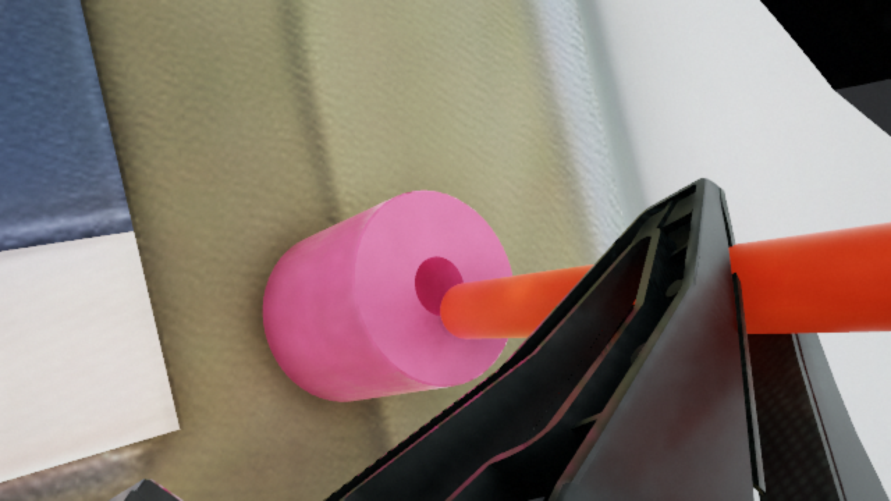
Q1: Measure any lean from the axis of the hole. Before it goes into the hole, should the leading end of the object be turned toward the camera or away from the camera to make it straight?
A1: toward
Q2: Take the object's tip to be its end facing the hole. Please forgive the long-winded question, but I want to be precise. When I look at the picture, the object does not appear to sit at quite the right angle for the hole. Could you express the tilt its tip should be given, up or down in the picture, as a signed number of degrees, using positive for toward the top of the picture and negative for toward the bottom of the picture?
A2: -3°
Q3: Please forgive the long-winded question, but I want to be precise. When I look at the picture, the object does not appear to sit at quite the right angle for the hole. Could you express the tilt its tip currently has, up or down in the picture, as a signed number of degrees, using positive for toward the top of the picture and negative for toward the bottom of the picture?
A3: +3°
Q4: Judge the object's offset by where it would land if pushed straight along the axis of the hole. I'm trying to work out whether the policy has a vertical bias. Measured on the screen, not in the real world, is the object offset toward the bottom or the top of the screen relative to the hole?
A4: Bottom
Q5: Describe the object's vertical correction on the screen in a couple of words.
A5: Move it up
